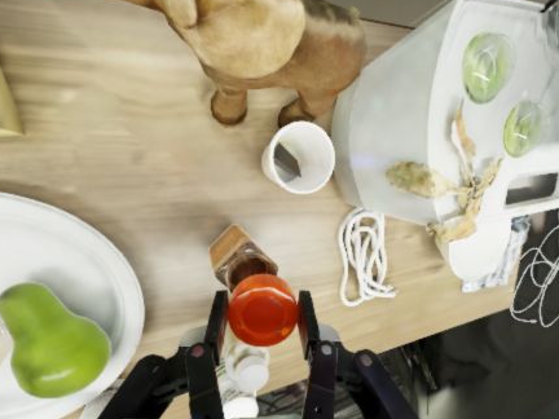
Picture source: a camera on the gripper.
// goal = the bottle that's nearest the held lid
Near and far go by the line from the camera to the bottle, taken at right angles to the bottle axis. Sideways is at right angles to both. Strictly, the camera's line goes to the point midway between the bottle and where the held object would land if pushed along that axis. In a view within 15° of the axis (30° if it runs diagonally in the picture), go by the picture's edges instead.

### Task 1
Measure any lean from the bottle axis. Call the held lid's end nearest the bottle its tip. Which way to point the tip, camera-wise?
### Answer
Toward the camera.

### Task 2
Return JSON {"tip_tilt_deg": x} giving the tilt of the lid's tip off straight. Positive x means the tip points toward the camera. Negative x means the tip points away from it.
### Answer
{"tip_tilt_deg": -6}

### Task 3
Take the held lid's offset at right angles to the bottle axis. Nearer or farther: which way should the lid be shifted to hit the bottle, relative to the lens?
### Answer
Nearer

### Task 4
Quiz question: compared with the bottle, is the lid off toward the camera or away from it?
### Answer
Away from it

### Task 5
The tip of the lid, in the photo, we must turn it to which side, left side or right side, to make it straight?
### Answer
left

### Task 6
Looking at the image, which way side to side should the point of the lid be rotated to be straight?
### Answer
Left

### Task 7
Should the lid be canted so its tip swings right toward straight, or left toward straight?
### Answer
Left
